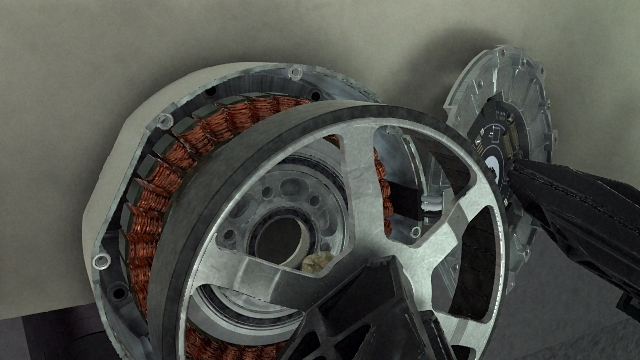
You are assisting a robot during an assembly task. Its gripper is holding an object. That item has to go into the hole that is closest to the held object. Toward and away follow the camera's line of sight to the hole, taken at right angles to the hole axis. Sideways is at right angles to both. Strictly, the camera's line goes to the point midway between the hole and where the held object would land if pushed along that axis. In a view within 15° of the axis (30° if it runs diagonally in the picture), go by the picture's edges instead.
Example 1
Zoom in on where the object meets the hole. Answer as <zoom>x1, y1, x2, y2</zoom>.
<zoom>240, 180, 390, 330</zoom>
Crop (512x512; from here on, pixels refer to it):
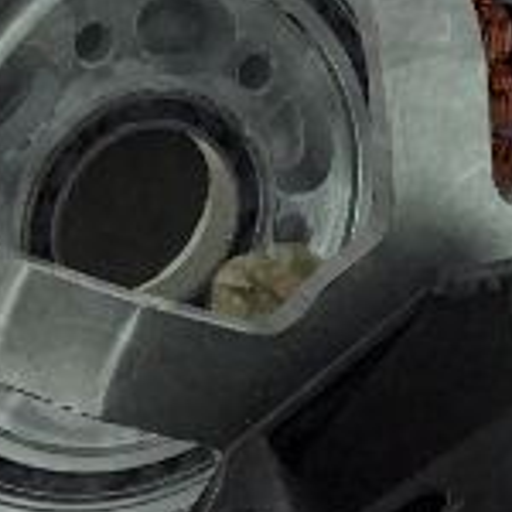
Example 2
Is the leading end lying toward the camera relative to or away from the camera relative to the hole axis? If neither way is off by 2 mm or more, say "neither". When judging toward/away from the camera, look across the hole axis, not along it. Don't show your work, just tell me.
away
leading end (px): (245, 290)
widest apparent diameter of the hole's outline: 193 px
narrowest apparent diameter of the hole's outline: 162 px
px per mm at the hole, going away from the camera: 10.8
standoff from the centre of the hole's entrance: 9 mm
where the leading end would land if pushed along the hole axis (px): (189, 249)
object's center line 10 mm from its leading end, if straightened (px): (312, 339)
